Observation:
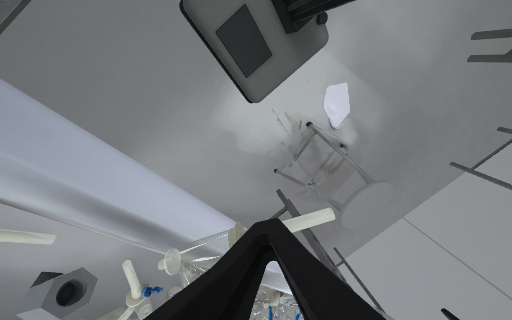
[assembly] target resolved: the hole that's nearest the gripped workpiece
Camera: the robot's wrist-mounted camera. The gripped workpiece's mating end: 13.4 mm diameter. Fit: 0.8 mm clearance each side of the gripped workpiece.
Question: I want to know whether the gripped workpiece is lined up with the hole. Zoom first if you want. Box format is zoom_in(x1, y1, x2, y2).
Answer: zoom_in(30, 90, 260, 320)
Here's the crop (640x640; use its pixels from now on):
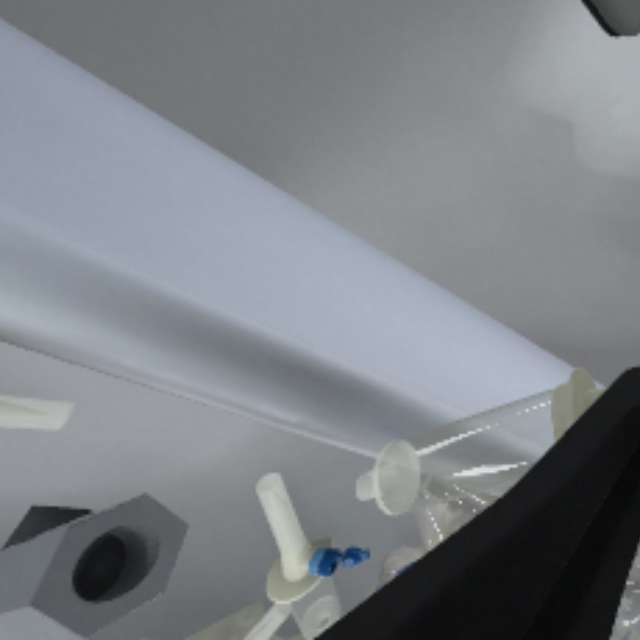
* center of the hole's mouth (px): (118, 560)
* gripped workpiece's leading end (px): (364, 486)
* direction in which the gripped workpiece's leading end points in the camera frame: [-0.94, 0.32, 0.08]
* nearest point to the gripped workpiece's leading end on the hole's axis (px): (333, 497)
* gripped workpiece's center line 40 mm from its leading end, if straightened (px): (523, 438)
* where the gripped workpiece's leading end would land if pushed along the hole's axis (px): (154, 549)

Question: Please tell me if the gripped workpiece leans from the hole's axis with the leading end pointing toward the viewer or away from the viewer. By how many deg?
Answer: toward, 14°

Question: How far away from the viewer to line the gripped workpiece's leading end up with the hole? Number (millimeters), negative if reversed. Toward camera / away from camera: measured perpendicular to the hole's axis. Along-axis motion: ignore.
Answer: -6

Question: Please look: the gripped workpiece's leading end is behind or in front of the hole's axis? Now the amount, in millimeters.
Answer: behind, 6 mm
